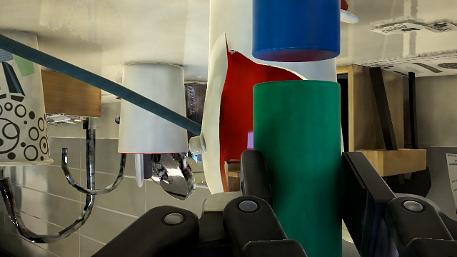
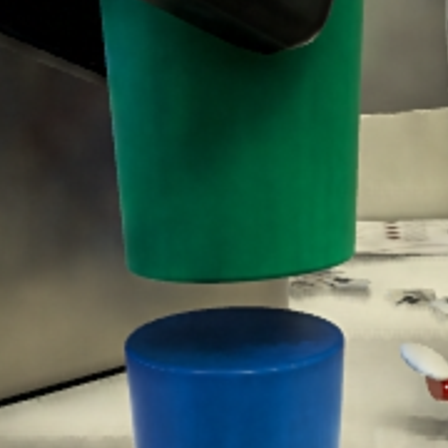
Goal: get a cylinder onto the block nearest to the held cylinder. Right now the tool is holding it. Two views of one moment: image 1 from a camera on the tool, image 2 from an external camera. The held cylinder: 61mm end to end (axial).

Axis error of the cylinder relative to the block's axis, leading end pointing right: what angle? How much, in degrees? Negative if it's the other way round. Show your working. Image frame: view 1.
Leading end at (296, 84)
50 mm back along its center line: (297, 231)
If it were straight, that would be at (295, 230)
The difference has a component of 2.0 px right
At about 2.96 px/mm, that's 2.0 / 2.96 = 0.7 mm
Its back end leans asin(0.7 / 50) = 1° that way, so its leading end points left
=> -1
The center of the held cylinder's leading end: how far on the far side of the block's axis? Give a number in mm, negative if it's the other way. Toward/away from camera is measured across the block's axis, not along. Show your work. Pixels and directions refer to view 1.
View 1: leading end at (296, 84), block at (295, 56)
View 2: leading end at (237, 260), block at (231, 332)
Let g be the gap along the axis, d the offset away from view 1's camera, and s the offset to the right in view 1
s ≈ 0.2 mm
In view 1 it looks 9.7 mm out along the axis: 0.99 g + 0.16 d = 9.7
In view 2 it looks 1.1 mm across the axis (right is positive): 0.73 d - 0.68 s = 1.1
Solving: g = 9.5 mm, d = 1.7 mm
=> 1.7
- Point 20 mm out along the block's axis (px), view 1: (295, 115)
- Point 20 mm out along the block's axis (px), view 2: (227, 179)
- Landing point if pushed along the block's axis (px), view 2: (239, 329)
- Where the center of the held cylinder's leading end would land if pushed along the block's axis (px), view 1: (296, 56)
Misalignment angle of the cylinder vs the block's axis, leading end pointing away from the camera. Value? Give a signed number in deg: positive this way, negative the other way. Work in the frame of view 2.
0
